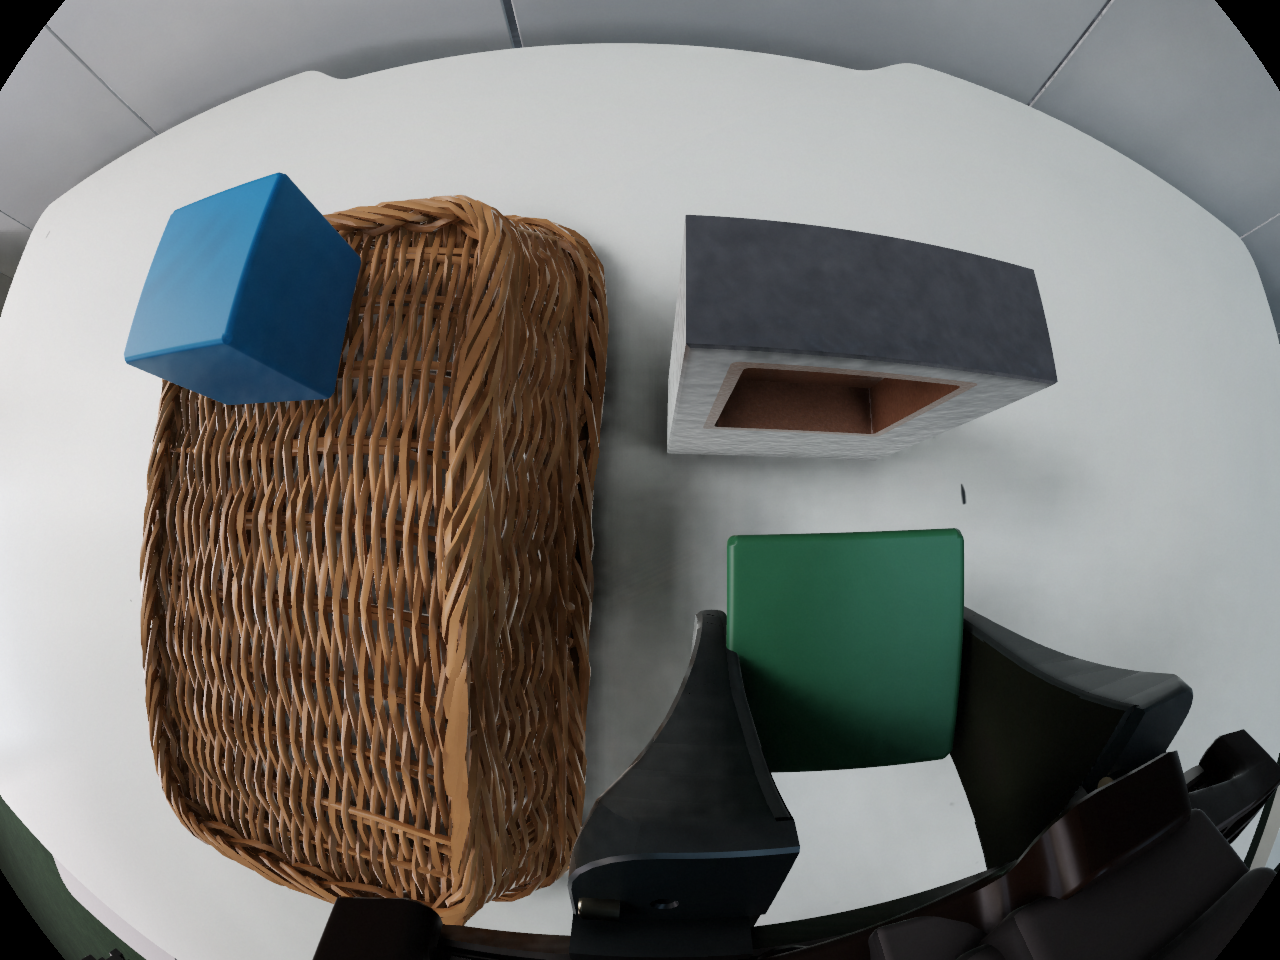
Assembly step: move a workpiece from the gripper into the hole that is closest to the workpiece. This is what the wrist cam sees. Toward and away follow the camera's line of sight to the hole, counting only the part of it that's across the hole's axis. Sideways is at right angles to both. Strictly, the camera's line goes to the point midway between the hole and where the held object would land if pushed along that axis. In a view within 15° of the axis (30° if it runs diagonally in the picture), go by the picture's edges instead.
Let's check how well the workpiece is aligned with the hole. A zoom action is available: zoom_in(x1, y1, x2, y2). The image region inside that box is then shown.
zoom_in(540, 220, 1160, 840)
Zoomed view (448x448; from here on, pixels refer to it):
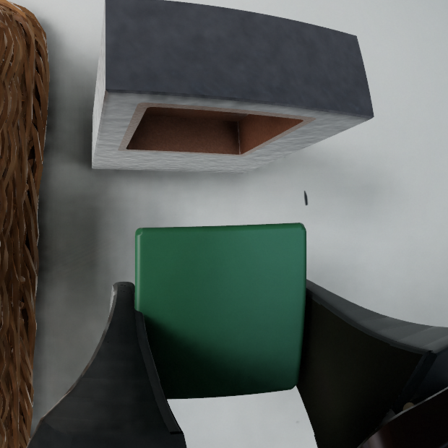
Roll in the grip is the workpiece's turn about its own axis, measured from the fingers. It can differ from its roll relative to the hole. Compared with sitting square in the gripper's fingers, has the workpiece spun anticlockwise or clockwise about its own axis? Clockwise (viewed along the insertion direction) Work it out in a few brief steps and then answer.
Across its leading end, its midline runs from (135,229) to (277,224)
Square in the fingers, that would run from (136,228) to (271,225)
So it's rolled about 10° anticlockwise
=> anticlockwise
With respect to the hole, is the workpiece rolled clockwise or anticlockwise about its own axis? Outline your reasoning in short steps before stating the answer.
Across its leading end, its midline runs from (135,229) to (277,224)
Matched to the hole, that would run from (136,228) to (272,225)
So it's rolled about 9° anticlockwise
=> anticlockwise
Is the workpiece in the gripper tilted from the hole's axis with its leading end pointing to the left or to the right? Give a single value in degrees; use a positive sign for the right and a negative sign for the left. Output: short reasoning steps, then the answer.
Leading end at (209,227)
30 mm back along its center line: (208,316)
If it were straight, that would be at (205,316)
The difference has a component of 2.4 px to the right
At about 2.94 px/mm, that's 2.4 / 2.94 = 0.8 mm
Its back end leans asin(0.8 / 30) = 2° that way, so its leading end points to the left
=> -2
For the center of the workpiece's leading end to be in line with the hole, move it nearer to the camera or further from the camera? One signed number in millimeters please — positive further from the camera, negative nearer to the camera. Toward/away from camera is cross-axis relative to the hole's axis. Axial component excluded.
5.2
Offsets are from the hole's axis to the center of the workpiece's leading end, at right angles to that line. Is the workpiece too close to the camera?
Yes.
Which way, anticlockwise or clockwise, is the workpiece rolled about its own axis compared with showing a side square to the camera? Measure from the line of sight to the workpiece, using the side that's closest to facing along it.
clockwise
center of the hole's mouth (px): (205,135)
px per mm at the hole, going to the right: 2.7
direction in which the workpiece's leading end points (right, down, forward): [0.00, -0.99, 0.13]
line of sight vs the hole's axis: 75°
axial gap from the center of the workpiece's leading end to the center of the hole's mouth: 32.7 mm
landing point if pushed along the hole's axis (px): (206,131)
